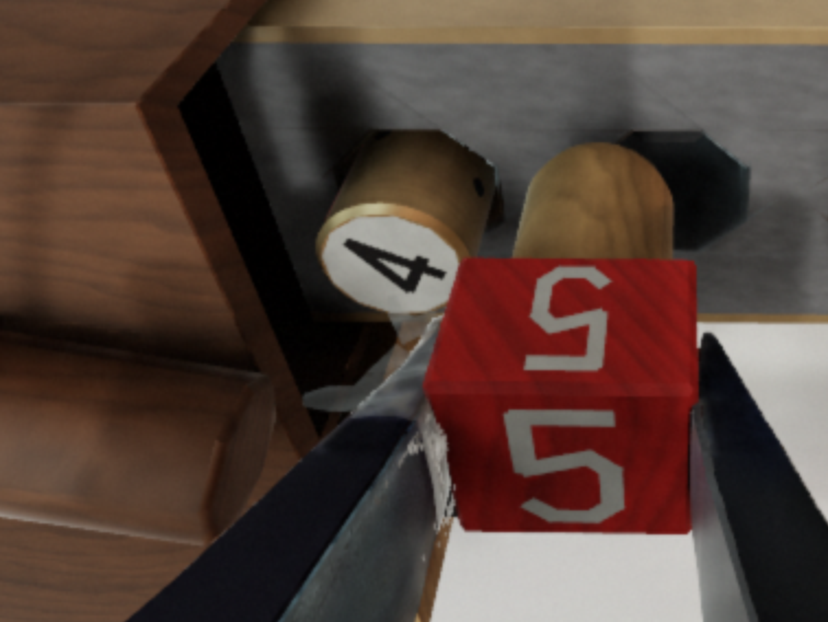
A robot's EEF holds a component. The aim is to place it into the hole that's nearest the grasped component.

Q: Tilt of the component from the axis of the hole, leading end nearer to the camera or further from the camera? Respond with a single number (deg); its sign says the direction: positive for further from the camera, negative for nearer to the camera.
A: 0

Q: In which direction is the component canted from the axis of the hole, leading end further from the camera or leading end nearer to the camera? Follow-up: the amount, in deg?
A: 0°

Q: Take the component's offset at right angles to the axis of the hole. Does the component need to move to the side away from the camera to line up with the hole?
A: Yes

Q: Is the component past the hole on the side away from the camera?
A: No
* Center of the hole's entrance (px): (667, 196)
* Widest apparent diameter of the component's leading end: 133 px
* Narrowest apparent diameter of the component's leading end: 102 px
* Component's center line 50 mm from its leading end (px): (568, 462)
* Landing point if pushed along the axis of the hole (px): (604, 165)
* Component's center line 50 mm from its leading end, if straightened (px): (571, 464)
